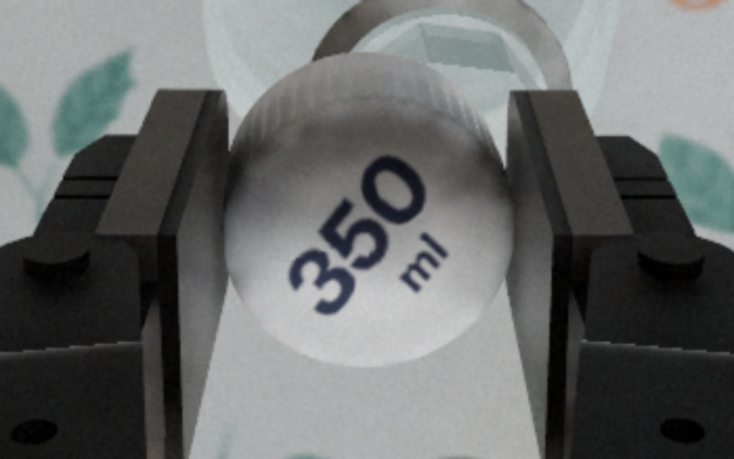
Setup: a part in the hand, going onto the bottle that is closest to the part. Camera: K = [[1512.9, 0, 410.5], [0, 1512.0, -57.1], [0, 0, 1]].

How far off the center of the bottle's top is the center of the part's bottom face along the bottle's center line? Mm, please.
1.8 mm
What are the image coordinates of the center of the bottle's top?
(451, 162)
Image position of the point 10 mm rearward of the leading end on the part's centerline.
(368, 220)
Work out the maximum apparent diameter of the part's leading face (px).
274 px
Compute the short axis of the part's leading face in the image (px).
252 px
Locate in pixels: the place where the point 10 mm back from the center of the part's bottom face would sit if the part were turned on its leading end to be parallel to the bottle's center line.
(368, 227)
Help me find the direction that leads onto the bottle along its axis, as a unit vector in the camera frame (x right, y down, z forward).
[-0.09, -0.33, 0.94]
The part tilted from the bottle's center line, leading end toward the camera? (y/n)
No
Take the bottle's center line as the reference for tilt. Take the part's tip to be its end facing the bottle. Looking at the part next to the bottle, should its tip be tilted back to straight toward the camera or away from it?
Its tip should be tilted back toward the camera.
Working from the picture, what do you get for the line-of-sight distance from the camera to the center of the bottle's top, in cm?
16.8 cm
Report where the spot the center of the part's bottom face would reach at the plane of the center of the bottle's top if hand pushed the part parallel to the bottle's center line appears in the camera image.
(361, 172)
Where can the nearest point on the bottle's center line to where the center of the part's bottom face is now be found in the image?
(453, 169)
